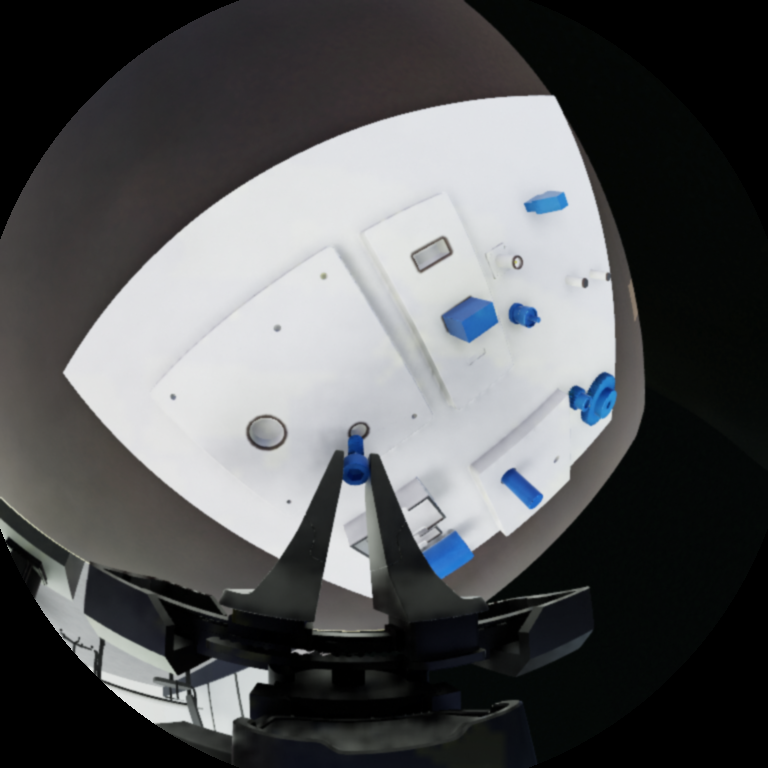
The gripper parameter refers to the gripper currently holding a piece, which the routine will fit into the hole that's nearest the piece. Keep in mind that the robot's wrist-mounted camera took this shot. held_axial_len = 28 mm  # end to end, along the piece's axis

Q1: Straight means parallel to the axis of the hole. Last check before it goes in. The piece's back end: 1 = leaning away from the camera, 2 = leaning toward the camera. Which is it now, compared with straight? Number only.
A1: 2

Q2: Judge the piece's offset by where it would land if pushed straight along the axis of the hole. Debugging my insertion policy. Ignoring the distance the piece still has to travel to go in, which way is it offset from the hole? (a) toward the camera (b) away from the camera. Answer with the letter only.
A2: a

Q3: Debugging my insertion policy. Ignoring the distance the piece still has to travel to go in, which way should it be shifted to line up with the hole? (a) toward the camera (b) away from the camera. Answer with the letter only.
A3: b

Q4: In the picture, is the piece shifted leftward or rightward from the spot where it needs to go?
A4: It's shifted leftward.

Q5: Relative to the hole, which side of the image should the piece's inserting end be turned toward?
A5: Left

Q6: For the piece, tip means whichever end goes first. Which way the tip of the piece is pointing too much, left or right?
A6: It points too much to the right.

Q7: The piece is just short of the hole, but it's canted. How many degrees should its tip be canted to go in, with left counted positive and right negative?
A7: +13°
